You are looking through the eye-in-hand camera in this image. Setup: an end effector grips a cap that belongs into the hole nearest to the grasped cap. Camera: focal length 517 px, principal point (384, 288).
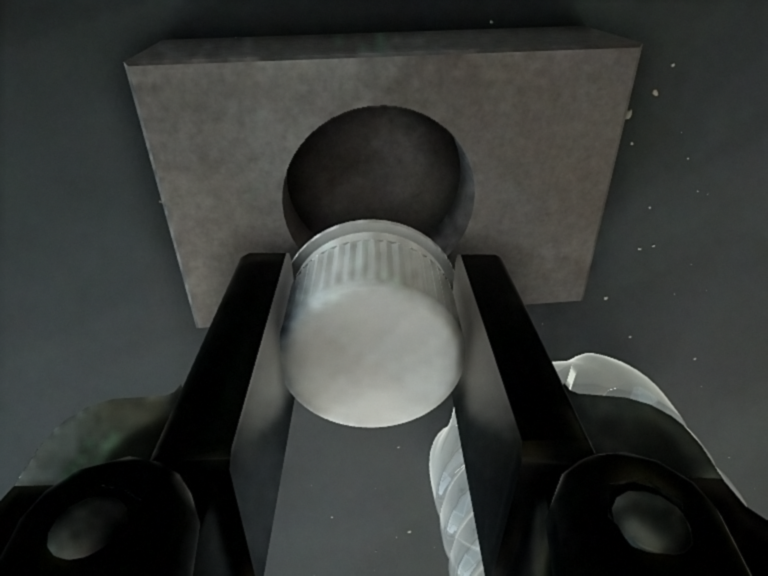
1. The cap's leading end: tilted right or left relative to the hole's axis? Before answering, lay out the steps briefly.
Leading end at (371, 296)
10 mm back along its center line: (371, 335)
If it were straight, that would be at (376, 335)
The difference has a component of 5.0 px left
At about 7.01 px/mm, that's 5.0 / 7.01 = 0.7 mm
Its back end leans asin(0.7 / 10) = 4° that way, so its leading end points right
Answer: right
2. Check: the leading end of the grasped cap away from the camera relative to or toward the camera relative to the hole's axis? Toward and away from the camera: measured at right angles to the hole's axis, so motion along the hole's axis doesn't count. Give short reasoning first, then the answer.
Leading end at (371, 296), hole at (380, 204)
Gap along the axis ≈ 3.1 mm
Pushed straight in, it lands at (369, 285)
Its miss has a component of 78.2 px away from the camera
Scale that way ≈ 5.62 px/mm
Offset = 78.2 / 5.62 = 13.9 mm
Answer: away
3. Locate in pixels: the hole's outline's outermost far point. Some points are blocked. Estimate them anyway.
(392, 283)
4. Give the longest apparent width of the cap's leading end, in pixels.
173 px
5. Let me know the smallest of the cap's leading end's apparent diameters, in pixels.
142 px
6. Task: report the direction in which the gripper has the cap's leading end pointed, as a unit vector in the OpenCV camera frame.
[-0.02, -0.55, 0.83]
